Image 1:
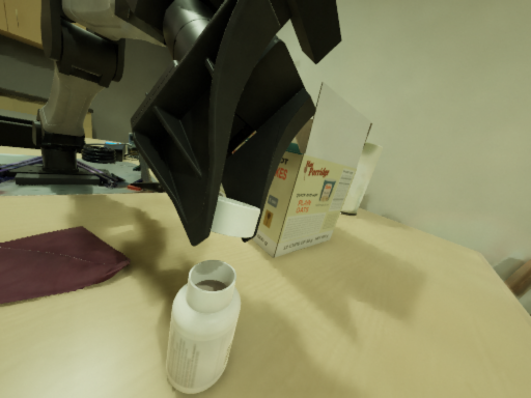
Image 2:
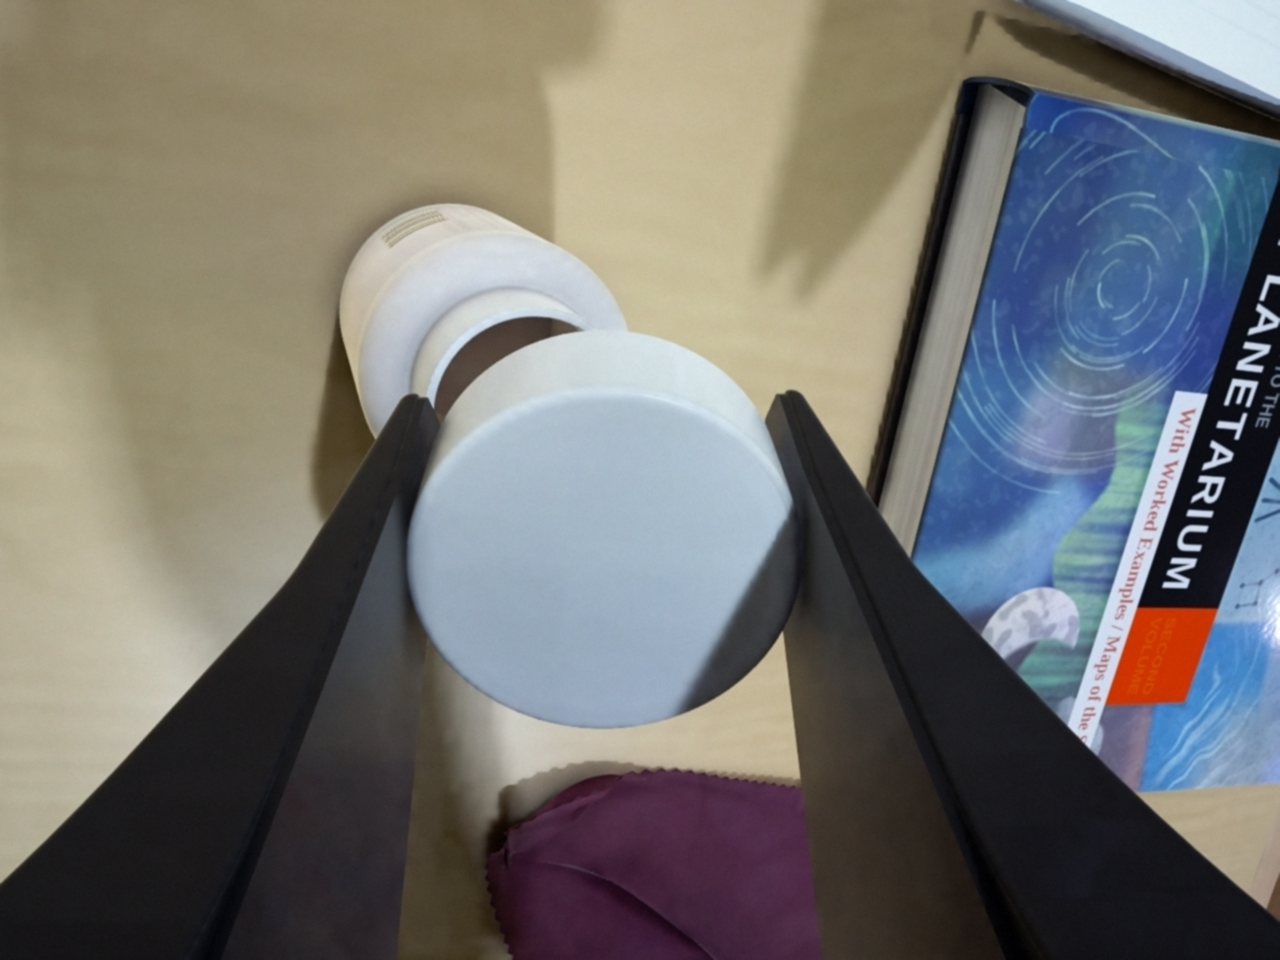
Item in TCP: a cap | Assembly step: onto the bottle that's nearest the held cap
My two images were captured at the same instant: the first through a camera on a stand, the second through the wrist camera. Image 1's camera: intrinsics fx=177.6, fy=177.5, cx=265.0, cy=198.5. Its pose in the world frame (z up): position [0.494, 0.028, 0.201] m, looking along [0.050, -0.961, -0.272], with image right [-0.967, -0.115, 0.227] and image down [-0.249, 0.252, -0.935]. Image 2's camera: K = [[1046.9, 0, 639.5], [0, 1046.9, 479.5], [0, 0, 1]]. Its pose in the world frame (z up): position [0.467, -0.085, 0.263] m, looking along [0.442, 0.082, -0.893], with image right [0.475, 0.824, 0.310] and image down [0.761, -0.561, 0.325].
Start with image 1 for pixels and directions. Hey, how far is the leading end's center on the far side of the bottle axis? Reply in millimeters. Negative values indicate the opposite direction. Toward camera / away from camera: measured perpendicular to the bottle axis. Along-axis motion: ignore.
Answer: -0.3
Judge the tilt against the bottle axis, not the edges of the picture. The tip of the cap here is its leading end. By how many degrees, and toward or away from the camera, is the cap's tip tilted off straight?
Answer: 15 degrees, toward the camera.
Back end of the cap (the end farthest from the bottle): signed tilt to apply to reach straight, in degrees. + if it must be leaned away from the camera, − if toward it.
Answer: -15°
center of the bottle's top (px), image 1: (213, 274)
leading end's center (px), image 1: (221, 226)
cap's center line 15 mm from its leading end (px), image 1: (228, 204)
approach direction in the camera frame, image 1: [-0.23, 0.94, 0.27]
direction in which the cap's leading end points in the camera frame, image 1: [-0.29, 0.96, -0.01]
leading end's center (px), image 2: (604, 498)
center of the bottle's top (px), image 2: (531, 413)
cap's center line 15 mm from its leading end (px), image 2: (605, 558)
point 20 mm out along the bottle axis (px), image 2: (562, 451)
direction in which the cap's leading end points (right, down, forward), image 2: [-0.04, -0.44, 0.90]
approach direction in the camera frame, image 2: [-0.31, -0.32, 0.89]
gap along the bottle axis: 39.7 mm
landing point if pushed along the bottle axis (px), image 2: (534, 413)
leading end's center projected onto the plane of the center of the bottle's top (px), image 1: (213, 274)
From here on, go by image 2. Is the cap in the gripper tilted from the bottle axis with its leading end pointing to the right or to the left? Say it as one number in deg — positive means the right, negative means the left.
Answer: 16
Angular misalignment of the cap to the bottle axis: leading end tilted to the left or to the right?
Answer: right
